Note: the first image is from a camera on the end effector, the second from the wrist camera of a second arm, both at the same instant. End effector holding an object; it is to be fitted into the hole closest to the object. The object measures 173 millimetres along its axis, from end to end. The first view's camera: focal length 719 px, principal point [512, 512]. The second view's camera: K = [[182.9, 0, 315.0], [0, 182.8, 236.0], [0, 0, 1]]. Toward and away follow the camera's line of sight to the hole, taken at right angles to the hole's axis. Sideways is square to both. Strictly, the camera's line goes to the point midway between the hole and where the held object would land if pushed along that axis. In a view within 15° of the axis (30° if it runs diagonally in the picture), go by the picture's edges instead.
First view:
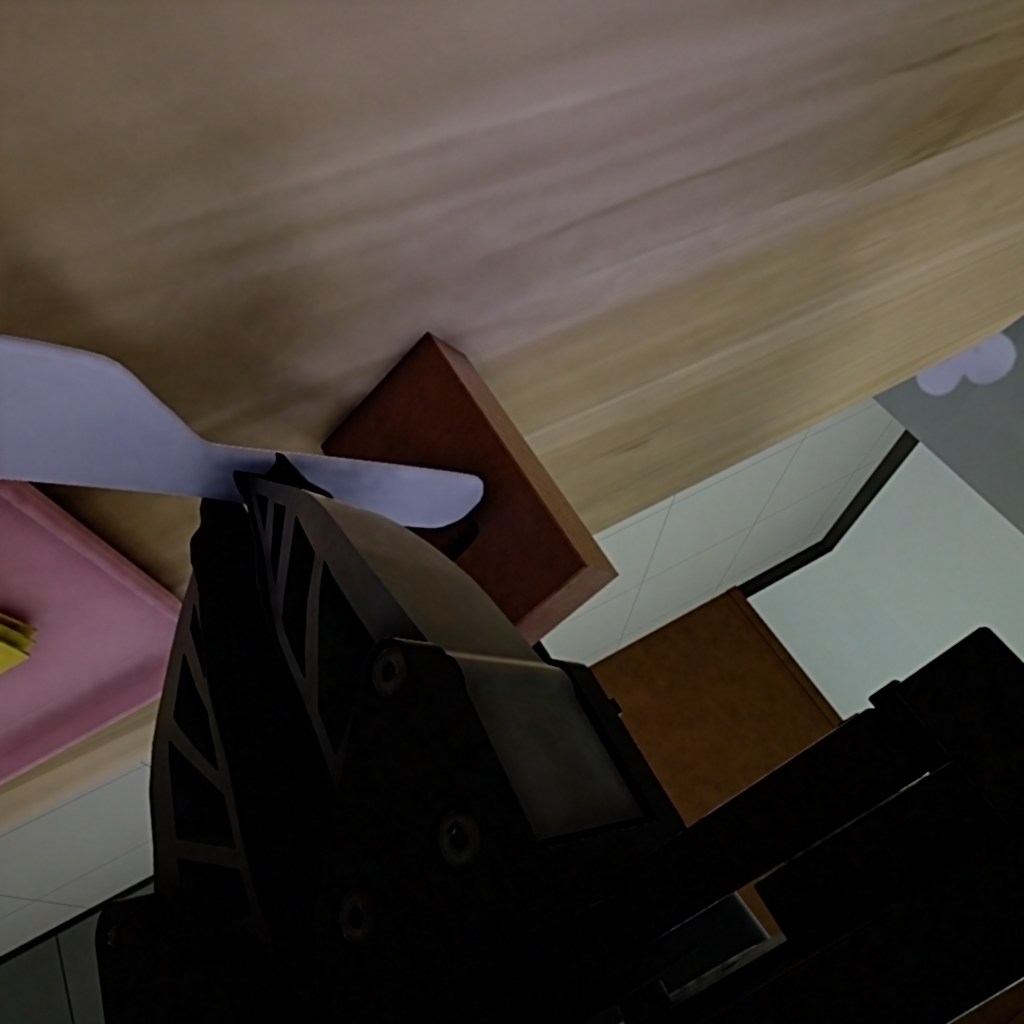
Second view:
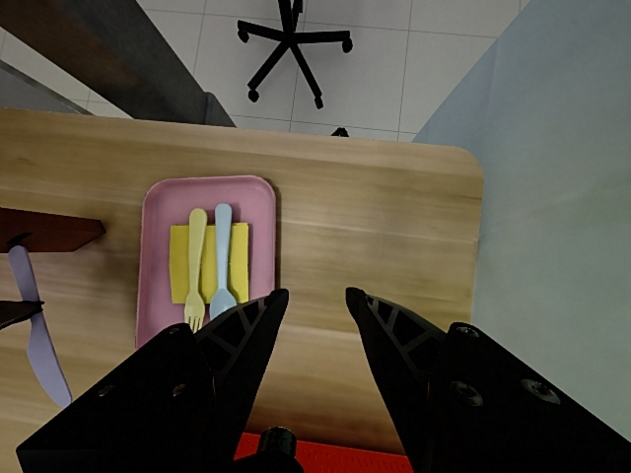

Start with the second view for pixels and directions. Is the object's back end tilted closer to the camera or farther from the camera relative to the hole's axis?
Closer

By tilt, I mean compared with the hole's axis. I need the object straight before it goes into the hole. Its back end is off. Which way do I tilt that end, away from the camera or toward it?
Away from the camera.

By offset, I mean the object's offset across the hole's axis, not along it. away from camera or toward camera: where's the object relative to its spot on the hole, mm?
away from camera, 13.8 mm

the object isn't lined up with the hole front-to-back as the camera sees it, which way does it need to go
forward, toward the camera

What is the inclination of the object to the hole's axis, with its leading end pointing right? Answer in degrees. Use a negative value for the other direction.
5
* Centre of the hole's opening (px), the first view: [448, 551]
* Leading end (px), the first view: [470, 506]
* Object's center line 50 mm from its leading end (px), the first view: [345, 486]
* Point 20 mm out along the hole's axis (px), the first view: [401, 541]
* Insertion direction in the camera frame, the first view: [0.52, 0.18, 0.84]
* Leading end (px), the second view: [15, 247]
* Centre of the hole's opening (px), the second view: [18, 238]
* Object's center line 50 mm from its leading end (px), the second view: [26, 288]
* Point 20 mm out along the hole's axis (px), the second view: [26, 254]
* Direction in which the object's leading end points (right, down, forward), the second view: [-0.52, -0.83, 0.17]
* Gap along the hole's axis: 2.3 mm
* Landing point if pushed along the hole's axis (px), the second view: [14, 245]
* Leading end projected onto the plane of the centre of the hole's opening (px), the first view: [474, 508]
